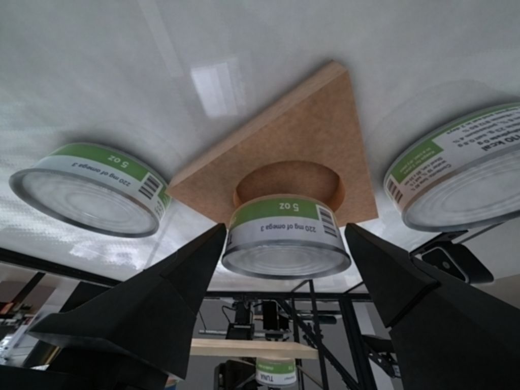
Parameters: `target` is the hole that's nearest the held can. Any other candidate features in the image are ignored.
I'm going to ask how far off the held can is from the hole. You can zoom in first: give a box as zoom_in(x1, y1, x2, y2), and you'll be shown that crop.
zoom_in(210, 100, 410, 300)
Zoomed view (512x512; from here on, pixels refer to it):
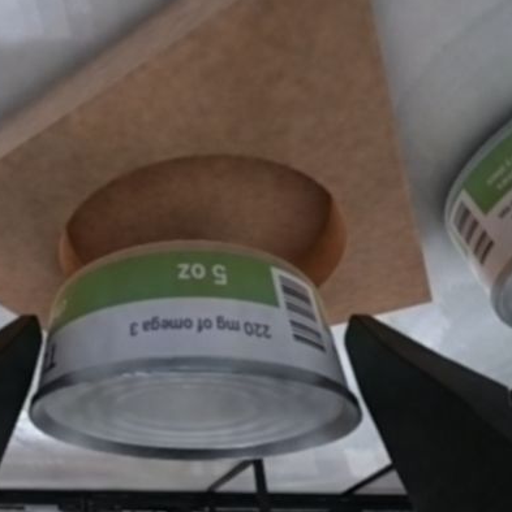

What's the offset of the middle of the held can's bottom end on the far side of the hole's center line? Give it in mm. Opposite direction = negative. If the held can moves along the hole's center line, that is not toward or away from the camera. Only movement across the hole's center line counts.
+15.0

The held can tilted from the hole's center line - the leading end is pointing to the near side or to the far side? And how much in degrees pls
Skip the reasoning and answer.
Near side, 2°

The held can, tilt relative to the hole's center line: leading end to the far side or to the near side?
Near side

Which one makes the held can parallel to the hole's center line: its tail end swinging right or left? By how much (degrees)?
Right, 1°
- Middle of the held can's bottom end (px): (181, 315)
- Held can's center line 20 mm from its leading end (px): (184, 375)
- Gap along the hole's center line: 8.2 mm
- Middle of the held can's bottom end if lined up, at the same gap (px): (199, 288)
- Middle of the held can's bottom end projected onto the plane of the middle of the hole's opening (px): (179, 293)
